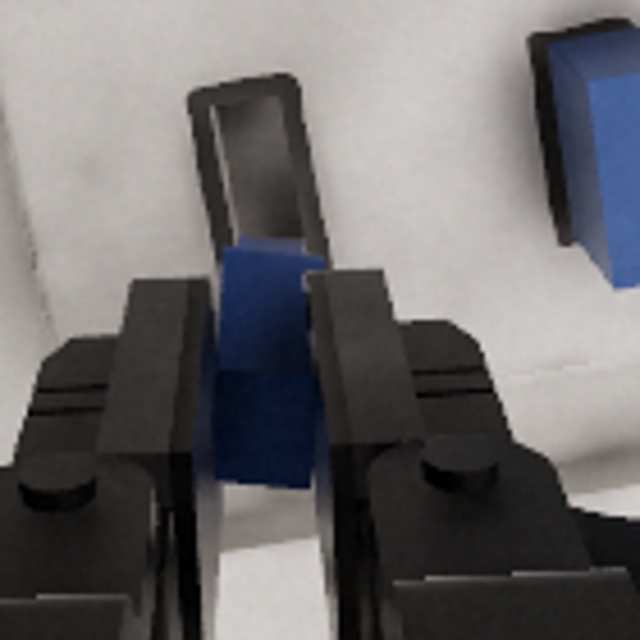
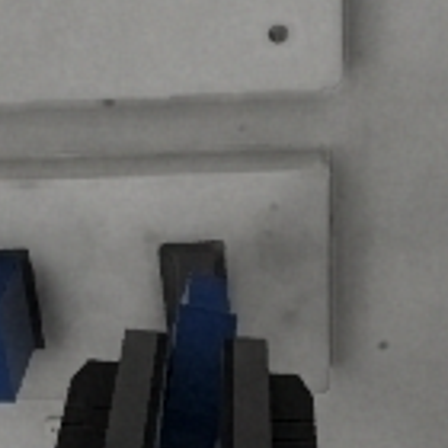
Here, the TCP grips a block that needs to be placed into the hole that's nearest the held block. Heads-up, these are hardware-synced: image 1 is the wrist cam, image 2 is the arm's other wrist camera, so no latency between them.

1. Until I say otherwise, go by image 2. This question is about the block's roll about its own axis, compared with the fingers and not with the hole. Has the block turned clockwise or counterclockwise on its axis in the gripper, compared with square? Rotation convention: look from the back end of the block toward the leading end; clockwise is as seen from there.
clockwise

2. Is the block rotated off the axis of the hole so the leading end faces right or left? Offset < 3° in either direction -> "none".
none

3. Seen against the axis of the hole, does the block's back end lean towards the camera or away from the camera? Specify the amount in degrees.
5° away

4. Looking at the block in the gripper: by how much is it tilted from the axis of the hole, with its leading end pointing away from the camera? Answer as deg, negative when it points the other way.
-5

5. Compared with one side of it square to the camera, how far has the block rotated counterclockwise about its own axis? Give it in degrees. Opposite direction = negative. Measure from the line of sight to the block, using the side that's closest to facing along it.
-9

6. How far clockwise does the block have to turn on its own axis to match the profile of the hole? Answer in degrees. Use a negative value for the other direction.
-16

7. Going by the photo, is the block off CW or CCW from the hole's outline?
It's off 16° CW.

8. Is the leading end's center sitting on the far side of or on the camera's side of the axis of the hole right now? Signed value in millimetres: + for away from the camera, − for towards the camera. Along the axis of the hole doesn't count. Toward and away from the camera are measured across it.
-8.5
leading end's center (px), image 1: [260, 330]
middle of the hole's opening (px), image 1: [260, 190]
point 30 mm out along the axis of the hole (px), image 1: [262, 297]
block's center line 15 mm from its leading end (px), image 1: [262, 382]
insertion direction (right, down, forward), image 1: [-0.01, -0.26, 0.96]
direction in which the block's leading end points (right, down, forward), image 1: [-0.02, -0.18, 0.98]
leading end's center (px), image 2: [197, 316]
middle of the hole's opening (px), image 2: [195, 296]
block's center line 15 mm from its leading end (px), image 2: [192, 379]
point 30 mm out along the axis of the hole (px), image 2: [188, 405]
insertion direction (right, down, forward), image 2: [0.06, -0.46, 0.89]
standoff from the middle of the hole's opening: 17.1 mm
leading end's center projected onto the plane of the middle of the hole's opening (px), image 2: [201, 259]
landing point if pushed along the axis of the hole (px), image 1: [259, 267]
